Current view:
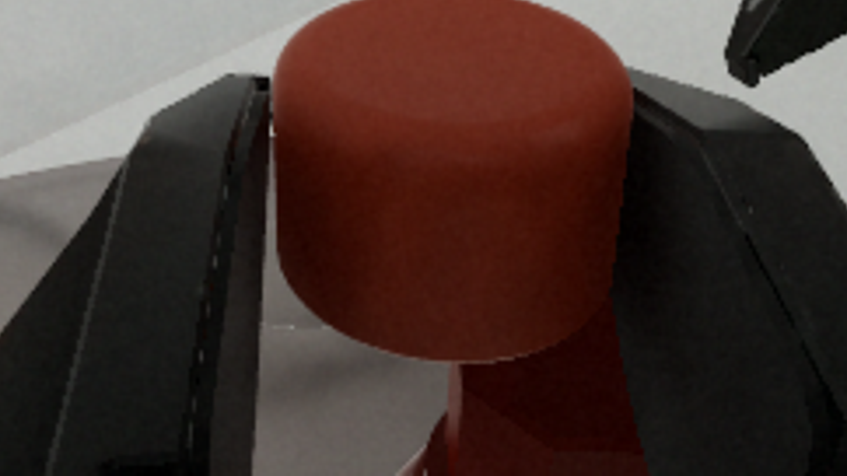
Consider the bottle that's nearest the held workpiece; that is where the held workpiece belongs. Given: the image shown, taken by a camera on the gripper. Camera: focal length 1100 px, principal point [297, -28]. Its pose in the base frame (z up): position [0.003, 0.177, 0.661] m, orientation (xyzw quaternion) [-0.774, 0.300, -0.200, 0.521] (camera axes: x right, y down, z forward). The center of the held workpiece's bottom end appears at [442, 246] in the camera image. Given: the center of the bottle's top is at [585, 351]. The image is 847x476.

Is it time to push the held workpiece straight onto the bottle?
No. Shift the held workpiece 14 mm right. Then slide it straight on.
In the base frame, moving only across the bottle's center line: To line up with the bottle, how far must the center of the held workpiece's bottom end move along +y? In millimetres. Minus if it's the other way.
-12
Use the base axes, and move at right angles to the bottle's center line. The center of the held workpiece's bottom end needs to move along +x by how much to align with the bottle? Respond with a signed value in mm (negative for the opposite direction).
7
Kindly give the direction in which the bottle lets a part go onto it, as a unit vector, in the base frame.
[0.00, 0.00, -1.00]
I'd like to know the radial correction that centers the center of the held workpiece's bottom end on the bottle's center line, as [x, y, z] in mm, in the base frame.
[7.2, -11.6, 0.0]
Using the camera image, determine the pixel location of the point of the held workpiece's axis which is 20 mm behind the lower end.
[450, 53]
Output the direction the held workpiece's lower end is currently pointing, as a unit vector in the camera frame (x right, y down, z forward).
[0.02, 0.92, 0.40]
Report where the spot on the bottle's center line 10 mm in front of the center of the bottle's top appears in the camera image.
[596, 261]
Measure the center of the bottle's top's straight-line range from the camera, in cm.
11.0 cm
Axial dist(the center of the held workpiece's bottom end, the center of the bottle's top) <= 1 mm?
no
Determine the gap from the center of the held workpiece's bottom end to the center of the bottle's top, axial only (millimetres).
9 mm
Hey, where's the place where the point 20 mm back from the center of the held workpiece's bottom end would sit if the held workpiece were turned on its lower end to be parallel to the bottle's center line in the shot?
[452, 51]
